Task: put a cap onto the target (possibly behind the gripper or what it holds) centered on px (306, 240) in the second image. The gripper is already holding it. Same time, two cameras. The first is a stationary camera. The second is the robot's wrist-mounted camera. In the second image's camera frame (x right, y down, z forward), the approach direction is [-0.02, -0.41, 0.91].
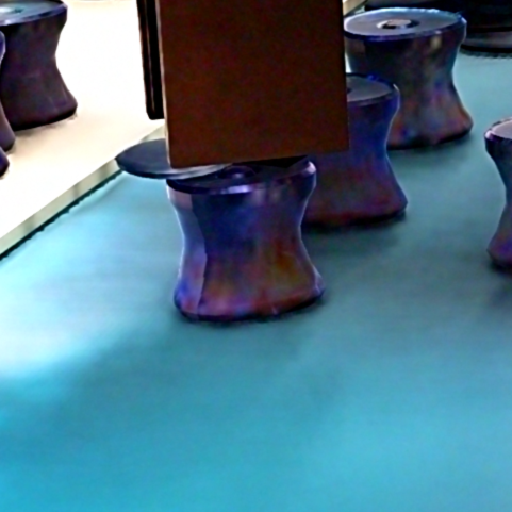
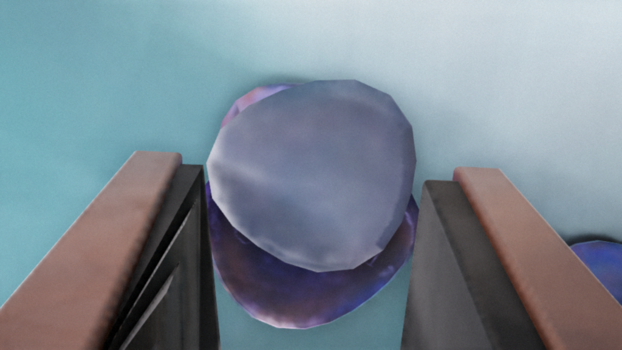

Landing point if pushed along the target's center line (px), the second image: [316, 167]
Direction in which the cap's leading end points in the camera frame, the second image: [-0.02, -0.38, 0.93]
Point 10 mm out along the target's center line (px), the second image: [307, 294]
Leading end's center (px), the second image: [316, 175]
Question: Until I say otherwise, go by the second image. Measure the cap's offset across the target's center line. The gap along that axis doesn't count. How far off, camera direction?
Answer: 8.3 mm too close to the camera.
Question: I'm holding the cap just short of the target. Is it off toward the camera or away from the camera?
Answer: It's off toward the camera.
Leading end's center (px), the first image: [180, 160]
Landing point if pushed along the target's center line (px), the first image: [181, 173]
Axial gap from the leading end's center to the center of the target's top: 0.19 cm
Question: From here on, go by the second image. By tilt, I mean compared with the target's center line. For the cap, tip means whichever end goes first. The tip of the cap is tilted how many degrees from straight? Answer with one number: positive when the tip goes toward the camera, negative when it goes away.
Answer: -2°
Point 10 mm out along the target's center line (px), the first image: [232, 105]
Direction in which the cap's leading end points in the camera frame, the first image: [0.11, 0.96, 0.27]
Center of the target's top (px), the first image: [236, 168]
